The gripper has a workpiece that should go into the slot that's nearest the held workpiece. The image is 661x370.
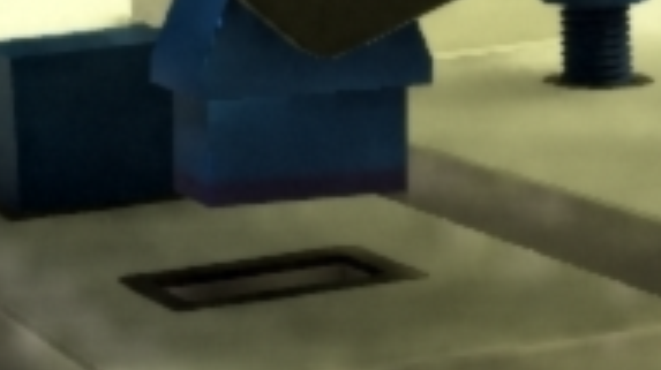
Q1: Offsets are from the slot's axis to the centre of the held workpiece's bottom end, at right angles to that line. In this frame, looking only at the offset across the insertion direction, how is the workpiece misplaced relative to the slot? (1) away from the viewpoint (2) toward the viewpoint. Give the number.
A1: 2
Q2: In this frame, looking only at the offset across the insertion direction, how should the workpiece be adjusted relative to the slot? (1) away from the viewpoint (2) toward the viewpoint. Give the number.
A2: 1
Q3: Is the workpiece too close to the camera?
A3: Yes.
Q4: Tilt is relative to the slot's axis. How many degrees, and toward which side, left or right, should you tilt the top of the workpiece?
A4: 3 degrees, left
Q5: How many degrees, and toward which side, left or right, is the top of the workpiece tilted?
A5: 3 degrees, right
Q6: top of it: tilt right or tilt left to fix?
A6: left
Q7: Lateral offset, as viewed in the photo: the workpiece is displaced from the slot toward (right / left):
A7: Right
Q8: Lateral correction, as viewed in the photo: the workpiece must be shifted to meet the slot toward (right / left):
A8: Left
